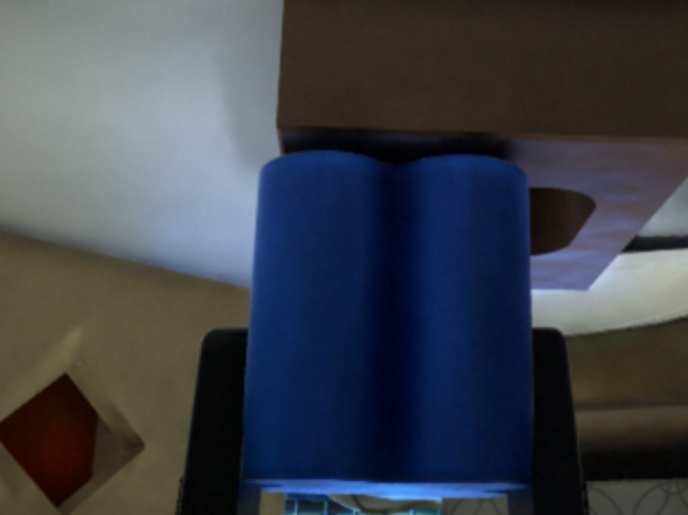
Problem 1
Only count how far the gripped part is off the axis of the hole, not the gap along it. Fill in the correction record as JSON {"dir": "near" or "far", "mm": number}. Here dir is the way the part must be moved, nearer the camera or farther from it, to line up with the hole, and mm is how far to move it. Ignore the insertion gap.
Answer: {"dir": "far", "mm": 22.7}
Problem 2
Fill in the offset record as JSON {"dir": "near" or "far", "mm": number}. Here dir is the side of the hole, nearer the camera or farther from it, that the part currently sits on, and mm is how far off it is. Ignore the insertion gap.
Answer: {"dir": "near", "mm": 22.7}
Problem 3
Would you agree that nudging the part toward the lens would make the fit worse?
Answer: Yes
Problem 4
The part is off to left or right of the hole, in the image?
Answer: Left
